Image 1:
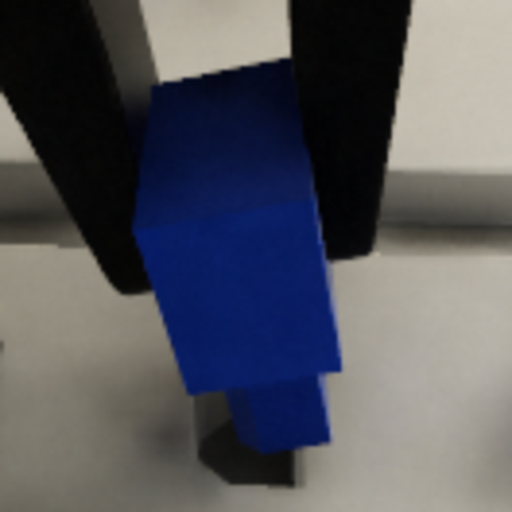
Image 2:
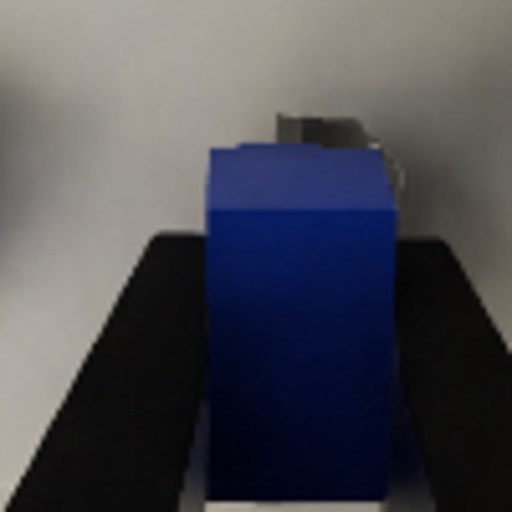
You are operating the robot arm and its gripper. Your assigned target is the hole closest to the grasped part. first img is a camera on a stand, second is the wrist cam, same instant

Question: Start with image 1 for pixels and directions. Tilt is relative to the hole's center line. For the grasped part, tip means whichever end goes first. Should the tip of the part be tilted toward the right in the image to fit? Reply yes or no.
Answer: no

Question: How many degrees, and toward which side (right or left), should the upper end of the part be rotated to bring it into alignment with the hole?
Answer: 13° to the right

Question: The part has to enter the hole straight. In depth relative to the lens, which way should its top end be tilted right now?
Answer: Toward the lens

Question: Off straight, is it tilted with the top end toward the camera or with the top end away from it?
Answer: Top away
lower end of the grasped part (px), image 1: (282, 386)
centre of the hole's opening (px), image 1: (249, 409)
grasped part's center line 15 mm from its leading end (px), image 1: (250, 251)
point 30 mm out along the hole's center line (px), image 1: (259, 113)
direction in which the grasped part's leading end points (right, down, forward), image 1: [0.20, 0.65, 0.73]
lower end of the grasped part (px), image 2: (290, 245)
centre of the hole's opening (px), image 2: (333, 234)
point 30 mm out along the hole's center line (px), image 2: (253, 348)
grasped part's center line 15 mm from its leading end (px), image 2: (295, 308)
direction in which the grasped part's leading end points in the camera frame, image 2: [-0.09, -0.33, 0.94]
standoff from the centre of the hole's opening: 2.7 mm
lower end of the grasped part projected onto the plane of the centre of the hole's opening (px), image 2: (296, 236)
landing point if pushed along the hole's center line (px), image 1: (280, 406)
